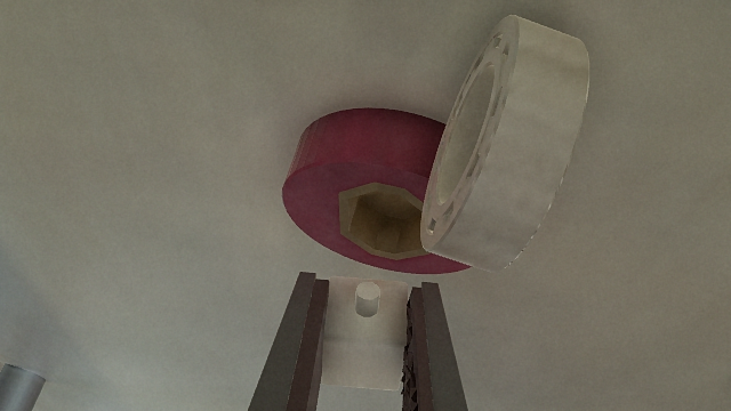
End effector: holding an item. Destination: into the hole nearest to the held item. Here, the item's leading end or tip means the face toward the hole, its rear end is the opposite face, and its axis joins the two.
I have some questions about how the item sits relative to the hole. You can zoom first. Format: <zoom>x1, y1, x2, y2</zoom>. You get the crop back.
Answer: <zoom>250, 81, 580, 411</zoom>
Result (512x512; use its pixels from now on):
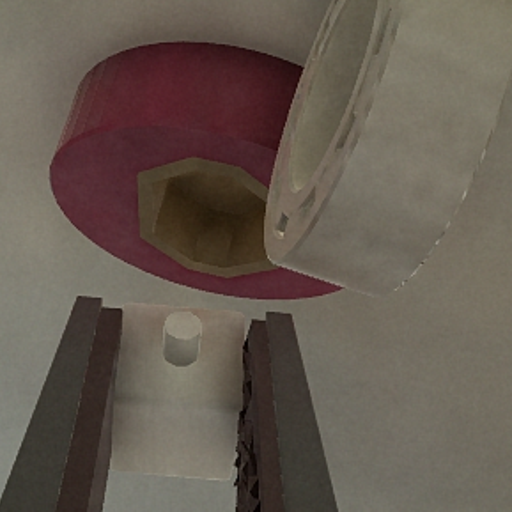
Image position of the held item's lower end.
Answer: (180, 343)
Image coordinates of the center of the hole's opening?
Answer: (211, 222)
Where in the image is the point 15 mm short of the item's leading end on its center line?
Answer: (173, 429)
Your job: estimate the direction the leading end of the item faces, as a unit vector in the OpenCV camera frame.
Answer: [0.06, -0.67, 0.74]
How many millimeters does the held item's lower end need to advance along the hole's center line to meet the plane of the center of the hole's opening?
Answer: 20.4 mm
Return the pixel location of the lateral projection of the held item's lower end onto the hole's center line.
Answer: (179, 343)
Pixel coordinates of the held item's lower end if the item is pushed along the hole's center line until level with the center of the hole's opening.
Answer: (211, 222)
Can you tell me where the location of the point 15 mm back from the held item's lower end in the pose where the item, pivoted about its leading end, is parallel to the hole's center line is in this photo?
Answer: (154, 442)
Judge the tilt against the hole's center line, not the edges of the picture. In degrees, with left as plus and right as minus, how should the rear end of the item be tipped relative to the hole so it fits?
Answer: +8°
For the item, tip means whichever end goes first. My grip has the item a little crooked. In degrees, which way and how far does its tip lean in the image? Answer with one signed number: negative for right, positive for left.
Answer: 8°
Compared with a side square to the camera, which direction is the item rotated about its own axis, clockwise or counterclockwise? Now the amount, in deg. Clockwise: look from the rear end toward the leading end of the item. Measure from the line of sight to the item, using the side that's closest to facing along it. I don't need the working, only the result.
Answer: Clockwise, 1°
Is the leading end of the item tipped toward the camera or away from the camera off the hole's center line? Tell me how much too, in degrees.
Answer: Away, 19°
